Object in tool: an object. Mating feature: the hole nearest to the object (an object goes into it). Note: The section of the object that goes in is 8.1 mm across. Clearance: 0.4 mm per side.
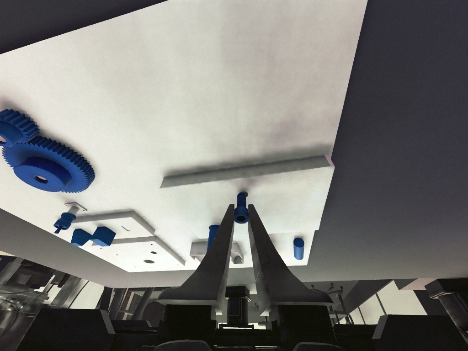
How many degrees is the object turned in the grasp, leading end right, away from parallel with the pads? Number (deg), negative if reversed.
1.6

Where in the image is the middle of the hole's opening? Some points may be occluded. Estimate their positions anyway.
(243, 194)

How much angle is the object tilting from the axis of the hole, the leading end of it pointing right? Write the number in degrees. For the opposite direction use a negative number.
0.4

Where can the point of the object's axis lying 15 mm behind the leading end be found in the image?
(241, 207)

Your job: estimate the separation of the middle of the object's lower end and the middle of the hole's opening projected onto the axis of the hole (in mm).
1.5

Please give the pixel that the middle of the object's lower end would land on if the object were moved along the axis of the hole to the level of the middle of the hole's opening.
(241, 194)

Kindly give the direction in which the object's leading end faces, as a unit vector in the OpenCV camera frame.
[0.04, -0.56, 0.83]

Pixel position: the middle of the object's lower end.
(241, 195)

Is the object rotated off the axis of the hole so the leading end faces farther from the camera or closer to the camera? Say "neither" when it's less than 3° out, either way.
farther
